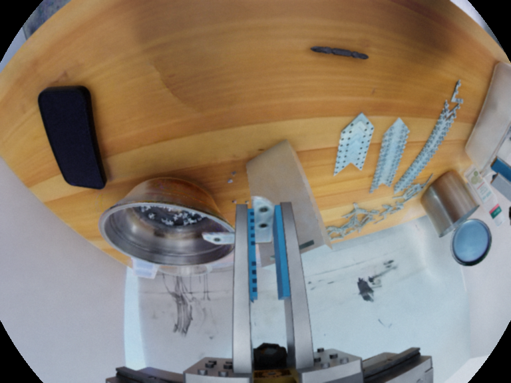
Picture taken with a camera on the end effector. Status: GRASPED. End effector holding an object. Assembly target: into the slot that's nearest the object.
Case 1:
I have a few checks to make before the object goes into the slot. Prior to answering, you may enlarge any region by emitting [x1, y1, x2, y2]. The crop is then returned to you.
[160, 160, 330, 330]
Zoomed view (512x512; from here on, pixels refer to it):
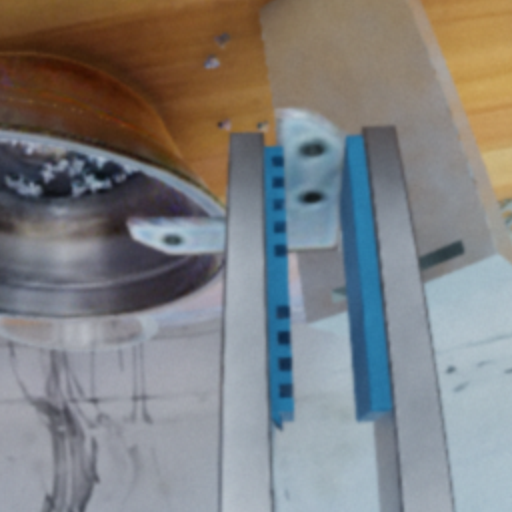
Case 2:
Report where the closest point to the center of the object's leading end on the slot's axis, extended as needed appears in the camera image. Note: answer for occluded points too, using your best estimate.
[332, 242]
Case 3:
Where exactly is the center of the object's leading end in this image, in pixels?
[339, 247]
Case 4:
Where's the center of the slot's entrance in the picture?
[395, 273]
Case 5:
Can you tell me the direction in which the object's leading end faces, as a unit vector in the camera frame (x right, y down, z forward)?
[0.72, 0.47, 0.52]
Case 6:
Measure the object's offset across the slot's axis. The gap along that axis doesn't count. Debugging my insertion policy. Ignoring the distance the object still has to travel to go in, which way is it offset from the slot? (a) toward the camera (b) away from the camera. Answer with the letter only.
a
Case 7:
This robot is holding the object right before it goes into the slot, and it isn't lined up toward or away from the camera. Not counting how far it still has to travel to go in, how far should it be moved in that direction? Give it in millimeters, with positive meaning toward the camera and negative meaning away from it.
-2 mm
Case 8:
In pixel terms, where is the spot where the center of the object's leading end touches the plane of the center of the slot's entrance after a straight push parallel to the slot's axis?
[401, 277]
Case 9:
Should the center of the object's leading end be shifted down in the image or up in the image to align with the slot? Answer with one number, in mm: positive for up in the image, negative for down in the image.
0
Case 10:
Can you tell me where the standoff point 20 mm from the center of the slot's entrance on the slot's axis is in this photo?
[360, 256]
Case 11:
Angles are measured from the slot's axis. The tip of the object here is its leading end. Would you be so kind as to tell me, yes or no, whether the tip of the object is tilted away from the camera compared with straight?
No
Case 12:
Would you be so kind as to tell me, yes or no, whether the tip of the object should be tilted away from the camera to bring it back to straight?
Yes
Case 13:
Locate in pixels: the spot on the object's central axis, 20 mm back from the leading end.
[274, 216]
